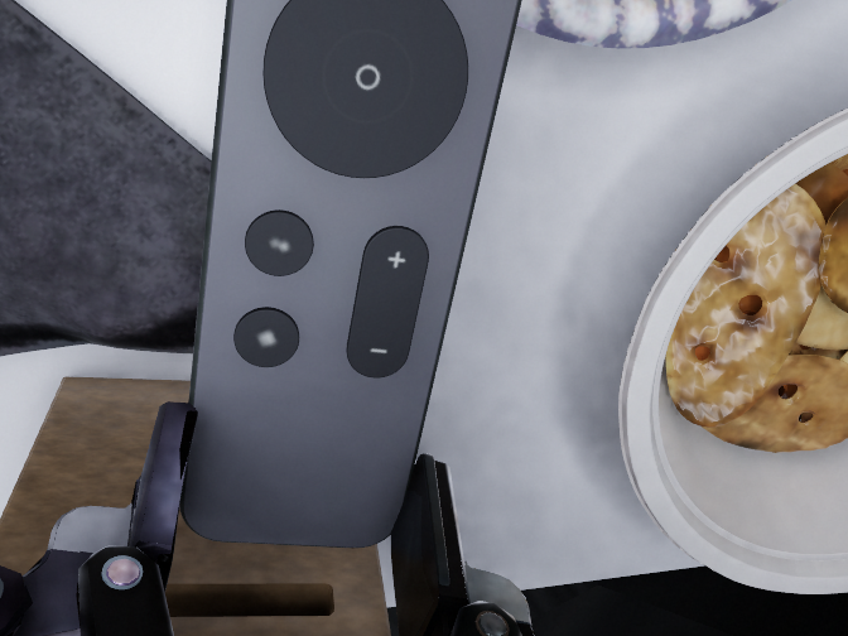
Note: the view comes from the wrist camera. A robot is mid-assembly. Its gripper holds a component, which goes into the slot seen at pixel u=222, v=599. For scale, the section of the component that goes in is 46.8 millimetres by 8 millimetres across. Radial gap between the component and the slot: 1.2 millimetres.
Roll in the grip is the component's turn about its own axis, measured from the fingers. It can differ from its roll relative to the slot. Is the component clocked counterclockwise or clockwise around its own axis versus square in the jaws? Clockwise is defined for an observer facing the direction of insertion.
Counterclockwise
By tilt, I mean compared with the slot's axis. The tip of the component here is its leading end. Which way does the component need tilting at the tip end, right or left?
Right
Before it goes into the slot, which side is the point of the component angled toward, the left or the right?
It's angled toward the left.
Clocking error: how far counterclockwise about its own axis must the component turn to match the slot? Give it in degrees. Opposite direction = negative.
-1
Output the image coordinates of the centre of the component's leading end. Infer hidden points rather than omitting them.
(286, 537)
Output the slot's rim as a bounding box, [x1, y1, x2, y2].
[103, 583, 335, 617]
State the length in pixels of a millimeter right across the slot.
4.6
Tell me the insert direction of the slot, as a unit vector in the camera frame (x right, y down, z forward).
[-0.10, 0.89, 0.45]
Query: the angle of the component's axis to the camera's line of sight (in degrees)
52°
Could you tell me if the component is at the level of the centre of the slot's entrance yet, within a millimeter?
No
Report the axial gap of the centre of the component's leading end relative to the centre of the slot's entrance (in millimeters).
17 mm
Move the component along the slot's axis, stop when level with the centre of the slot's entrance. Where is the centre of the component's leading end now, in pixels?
(282, 598)
